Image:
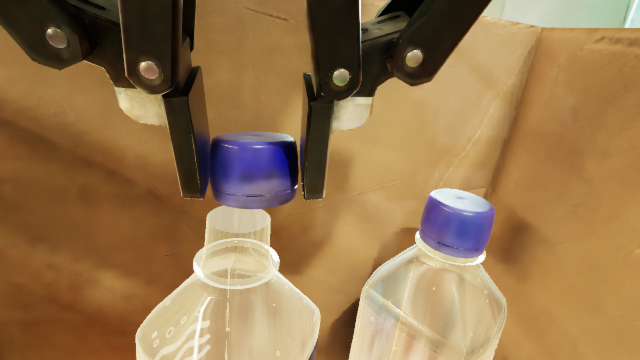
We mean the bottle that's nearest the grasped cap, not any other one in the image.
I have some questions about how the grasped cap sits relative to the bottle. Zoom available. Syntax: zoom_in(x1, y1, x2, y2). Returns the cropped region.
zoom_in(180, 120, 330, 270)
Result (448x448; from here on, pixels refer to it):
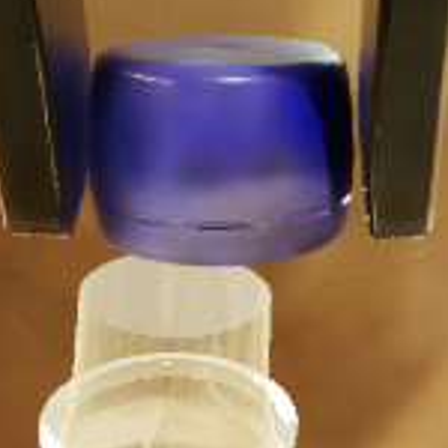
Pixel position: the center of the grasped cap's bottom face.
(225, 227)
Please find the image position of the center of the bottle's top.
(176, 290)
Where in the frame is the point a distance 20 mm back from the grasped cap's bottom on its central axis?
(223, 63)
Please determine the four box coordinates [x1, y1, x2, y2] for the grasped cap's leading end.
[97, 194, 347, 268]
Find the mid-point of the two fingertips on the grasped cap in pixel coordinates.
(221, 195)
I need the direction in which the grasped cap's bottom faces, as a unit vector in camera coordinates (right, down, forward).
[-0.04, 0.97, 0.26]
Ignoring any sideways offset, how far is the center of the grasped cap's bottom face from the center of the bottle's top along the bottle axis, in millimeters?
8.1 mm
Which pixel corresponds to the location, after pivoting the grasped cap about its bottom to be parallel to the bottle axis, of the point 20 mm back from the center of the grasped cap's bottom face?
(234, 68)
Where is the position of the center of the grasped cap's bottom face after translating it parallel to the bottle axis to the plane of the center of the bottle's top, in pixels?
(221, 287)
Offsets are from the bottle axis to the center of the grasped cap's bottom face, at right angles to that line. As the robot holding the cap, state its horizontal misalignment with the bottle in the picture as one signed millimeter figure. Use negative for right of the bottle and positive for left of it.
-5.5 mm
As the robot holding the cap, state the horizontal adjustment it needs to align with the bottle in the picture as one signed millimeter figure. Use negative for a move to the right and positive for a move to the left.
+5.5 mm
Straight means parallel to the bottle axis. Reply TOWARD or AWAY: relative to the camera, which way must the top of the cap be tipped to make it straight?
TOWARD
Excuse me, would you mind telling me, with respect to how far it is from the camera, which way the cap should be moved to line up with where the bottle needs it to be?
Nearer the camera
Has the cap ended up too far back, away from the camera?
Yes
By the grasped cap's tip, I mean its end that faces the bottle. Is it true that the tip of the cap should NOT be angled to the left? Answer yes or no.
no
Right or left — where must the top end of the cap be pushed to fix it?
It must be pushed to the right.
